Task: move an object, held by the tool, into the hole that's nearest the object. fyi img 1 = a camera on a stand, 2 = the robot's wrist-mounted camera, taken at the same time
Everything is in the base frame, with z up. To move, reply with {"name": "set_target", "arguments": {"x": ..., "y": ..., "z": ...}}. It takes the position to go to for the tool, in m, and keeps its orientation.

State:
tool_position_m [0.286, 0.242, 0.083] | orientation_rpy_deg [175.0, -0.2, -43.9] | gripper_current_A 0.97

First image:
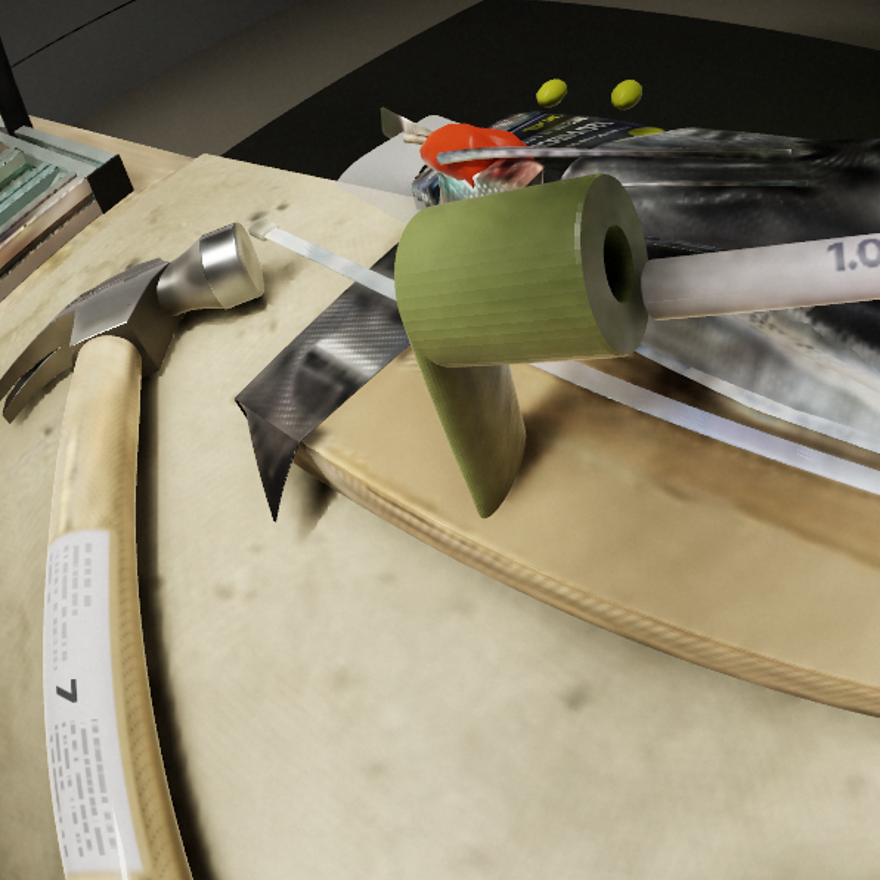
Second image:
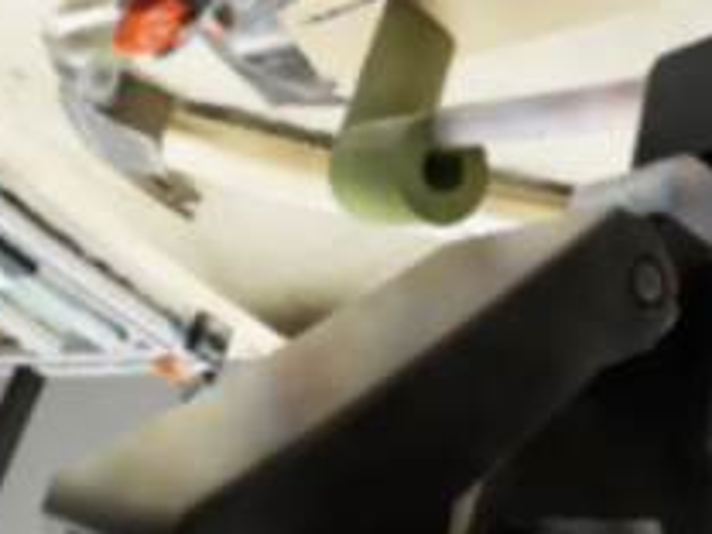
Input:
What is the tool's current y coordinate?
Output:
0.242 m
